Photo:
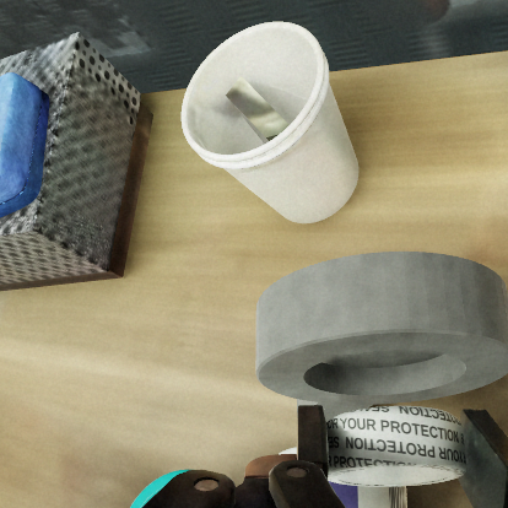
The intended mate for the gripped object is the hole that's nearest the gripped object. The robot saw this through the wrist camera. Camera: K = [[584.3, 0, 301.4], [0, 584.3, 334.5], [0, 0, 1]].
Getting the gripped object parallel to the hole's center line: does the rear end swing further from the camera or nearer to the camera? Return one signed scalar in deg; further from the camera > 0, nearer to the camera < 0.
3

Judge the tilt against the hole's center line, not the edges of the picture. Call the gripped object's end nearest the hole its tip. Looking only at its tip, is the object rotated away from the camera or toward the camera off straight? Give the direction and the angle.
Away from the camera, 3°

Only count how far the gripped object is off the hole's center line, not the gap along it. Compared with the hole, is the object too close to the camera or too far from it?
Too far

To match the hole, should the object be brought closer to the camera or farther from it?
Closer

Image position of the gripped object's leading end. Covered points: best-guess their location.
(390, 422)

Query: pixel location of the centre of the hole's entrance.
(383, 375)

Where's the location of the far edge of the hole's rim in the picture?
(385, 394)

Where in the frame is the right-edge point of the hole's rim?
(465, 370)

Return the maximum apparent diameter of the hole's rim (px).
163 px

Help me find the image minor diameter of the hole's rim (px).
44 px

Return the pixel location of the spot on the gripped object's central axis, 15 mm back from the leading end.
(393, 475)

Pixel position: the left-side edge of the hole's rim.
(304, 380)

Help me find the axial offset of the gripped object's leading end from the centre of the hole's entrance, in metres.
0.012 m

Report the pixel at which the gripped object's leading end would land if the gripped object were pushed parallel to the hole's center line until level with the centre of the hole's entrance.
(387, 381)

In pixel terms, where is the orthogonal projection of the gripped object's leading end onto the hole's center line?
(386, 418)

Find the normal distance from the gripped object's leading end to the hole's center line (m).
0.006 m
